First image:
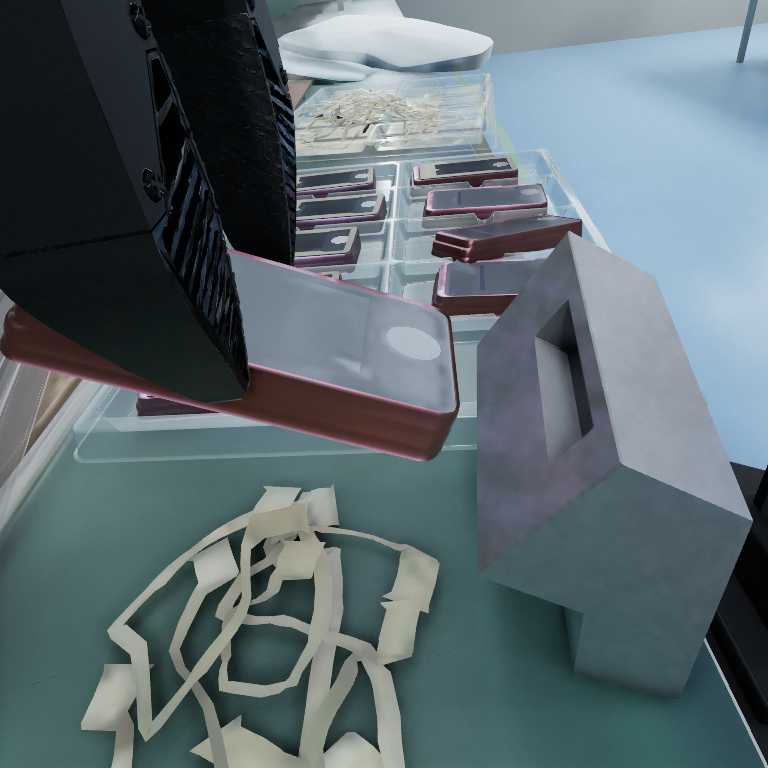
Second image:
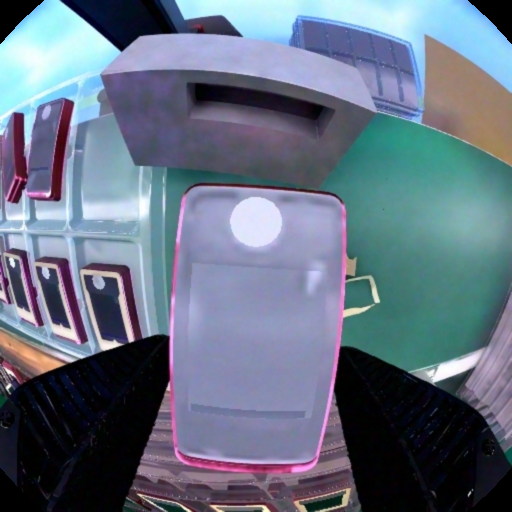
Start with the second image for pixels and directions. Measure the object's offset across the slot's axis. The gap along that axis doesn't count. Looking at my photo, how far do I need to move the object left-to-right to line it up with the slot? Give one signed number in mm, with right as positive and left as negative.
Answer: -4 mm
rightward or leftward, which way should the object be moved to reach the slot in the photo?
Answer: leftward
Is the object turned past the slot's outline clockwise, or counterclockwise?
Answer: counterclockwise
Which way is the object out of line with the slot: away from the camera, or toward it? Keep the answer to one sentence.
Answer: It is out of line away from the camera.
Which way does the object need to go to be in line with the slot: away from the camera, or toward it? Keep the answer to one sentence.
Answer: It needs to go toward the camera.
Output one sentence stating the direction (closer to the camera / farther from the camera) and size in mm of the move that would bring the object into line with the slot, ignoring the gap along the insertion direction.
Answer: Move it 14 mm closer to the camera.
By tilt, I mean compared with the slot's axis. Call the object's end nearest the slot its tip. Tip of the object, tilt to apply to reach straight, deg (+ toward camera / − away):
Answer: -10°
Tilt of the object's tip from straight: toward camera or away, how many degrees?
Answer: Toward, 10°
